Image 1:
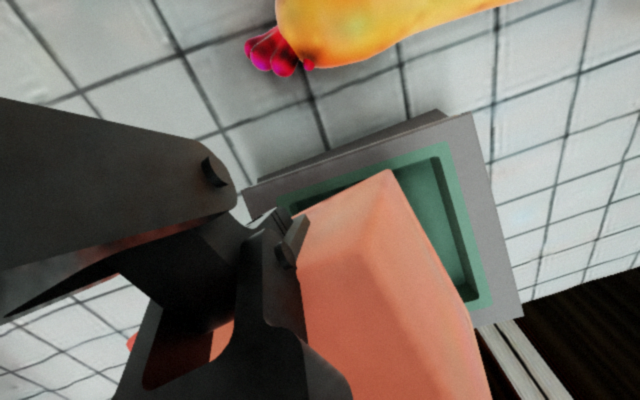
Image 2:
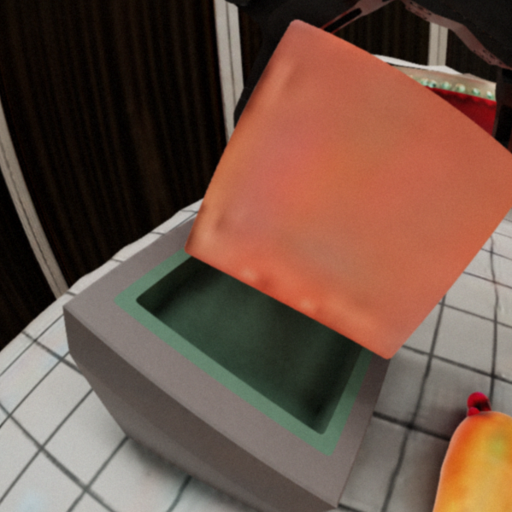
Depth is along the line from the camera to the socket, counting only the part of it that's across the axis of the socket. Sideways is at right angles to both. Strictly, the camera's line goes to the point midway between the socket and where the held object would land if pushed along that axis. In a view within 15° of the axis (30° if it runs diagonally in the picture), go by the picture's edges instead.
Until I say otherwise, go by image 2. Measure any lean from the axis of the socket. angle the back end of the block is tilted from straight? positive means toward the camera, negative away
-14°
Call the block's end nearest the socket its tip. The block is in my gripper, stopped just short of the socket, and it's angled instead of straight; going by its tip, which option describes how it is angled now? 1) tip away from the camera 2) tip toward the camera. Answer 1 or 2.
2
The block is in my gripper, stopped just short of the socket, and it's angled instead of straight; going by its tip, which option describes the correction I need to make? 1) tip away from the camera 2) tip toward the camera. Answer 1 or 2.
1
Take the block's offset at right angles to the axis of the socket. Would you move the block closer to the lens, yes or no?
Yes
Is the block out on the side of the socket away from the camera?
Yes
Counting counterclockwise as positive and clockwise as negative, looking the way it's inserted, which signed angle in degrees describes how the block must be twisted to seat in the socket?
-11°
